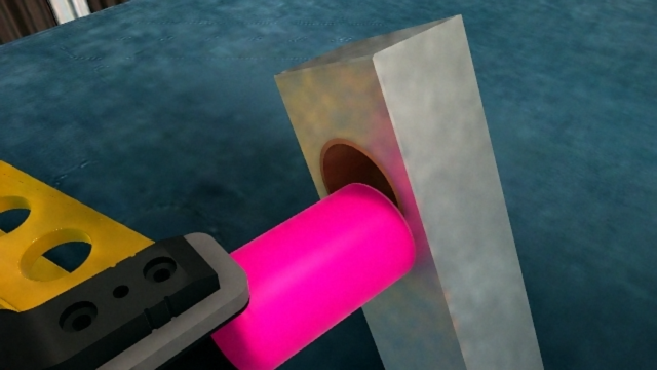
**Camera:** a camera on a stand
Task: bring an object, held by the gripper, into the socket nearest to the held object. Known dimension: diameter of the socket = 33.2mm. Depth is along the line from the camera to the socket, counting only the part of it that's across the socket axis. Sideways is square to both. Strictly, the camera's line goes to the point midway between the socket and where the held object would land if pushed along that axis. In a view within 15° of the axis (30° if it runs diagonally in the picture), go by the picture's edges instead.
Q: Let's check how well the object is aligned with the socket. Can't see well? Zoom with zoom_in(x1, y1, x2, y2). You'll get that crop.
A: zoom_in(180, 30, 520, 370)
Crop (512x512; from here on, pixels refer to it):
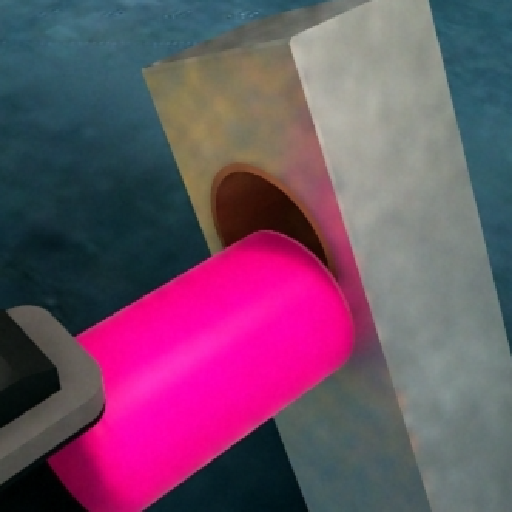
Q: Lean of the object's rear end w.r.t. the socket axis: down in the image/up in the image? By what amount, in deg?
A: 0°
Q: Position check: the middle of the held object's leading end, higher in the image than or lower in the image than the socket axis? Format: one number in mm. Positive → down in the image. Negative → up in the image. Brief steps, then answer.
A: Leading end at [292, 301], socket at [269, 246]
Gap along the axis ≈ 1.8 mm
Pushed straight in, it lands at [298, 296]
Its miss has a component of 57.8 px down in the image
Scale that way ≈ 4.98 px/mm
Offset = 57.8 / 4.98 = 11.6 mm
So: +11.6
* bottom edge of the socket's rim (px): [316, 315]
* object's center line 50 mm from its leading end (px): [85, 449]
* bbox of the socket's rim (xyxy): [216, 171, 331, 318]
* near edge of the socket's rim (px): [306, 217]
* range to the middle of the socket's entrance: 14.2 cm
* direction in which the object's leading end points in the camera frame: [0.72, -0.43, 0.54]
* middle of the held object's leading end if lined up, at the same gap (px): [262, 250]
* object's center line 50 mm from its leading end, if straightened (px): [81, 451]
